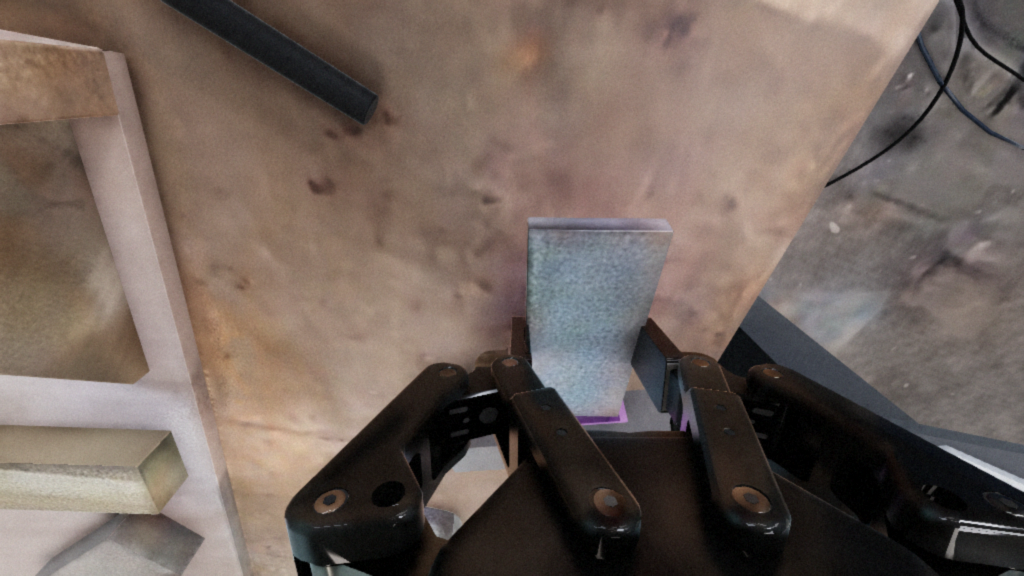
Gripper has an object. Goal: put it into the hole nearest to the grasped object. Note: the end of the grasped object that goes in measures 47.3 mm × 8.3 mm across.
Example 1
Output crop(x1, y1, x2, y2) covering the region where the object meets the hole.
crop(410, 190, 730, 510)
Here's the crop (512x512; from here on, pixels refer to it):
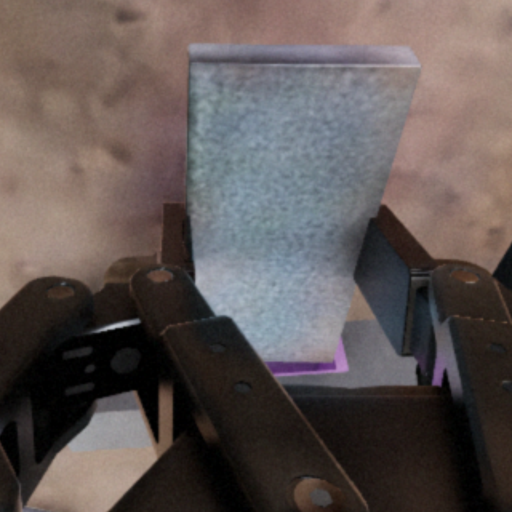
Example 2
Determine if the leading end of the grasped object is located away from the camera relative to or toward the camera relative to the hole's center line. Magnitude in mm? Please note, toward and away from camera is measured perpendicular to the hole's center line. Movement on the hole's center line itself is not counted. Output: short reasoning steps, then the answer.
Leading end at x=255, y=351, hole at x=255, y=357
Gap along the axis ≈ 6.0 mm
Pushed straight in, it lands at x=254, y=358
Its miss has a component of 0.6 px toward the camera
Scale that way ≈ 3.0 px/mm
Offset = 0.6 / 3.0 = 0.2 mm
=> Toward, 0.2 mm
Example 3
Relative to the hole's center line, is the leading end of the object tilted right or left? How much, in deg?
Left, 1°
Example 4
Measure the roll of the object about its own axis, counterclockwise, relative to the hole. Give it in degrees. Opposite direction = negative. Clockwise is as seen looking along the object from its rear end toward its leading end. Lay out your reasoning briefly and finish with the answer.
Across its leading end, its midline runs from x=181, y=351 to x=330, y=351
Matched to the hole, that would run from x=181, y=354 to x=329, y=348
So it's rolled about 2° clockwise
=> -2
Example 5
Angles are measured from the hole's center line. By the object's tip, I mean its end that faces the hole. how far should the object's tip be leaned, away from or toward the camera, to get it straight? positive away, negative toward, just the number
+12°
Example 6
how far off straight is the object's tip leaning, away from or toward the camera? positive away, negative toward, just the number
-12°
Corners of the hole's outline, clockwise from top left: x=177, y=346, x=329, y=336, x=336, y=369, x=179, y=380
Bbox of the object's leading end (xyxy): [181, 339, 333, 363]
